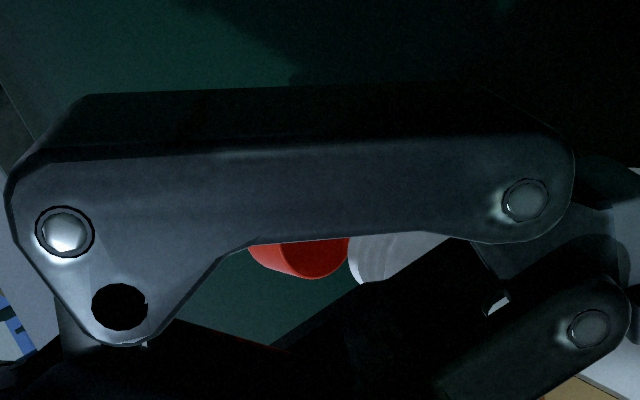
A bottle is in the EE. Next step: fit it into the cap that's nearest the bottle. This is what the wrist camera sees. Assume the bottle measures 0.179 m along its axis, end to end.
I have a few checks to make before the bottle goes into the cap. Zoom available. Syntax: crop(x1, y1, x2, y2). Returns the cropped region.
crop(220, 100, 420, 300)
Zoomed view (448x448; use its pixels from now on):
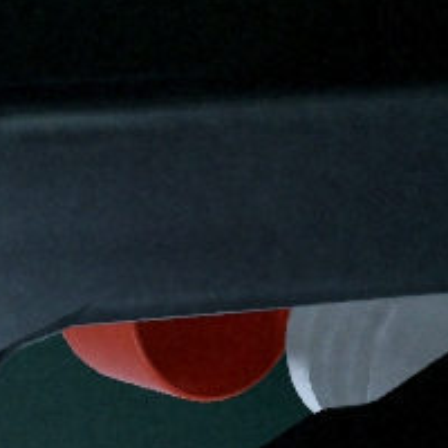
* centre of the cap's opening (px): [221, 286]
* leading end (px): [359, 322]
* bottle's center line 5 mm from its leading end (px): [385, 333]
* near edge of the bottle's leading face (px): [283, 307]
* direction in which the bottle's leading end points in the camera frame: [-0.56, -0.21, 0.80]
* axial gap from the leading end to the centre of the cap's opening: 15.3 mm
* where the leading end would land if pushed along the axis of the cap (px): [274, 306]

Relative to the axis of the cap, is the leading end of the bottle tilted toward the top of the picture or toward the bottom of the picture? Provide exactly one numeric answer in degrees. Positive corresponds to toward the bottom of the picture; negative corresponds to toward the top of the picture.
-8

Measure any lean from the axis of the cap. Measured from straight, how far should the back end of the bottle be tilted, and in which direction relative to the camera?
4°, away from the camera

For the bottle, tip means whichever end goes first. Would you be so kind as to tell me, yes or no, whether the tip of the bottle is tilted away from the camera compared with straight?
Yes

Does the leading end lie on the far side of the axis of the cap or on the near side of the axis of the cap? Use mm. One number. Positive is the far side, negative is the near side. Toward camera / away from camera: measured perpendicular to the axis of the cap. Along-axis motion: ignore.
9.3

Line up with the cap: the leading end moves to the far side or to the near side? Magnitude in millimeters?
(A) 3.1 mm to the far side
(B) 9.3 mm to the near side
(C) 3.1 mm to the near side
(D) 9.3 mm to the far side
B
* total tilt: 9 degrees
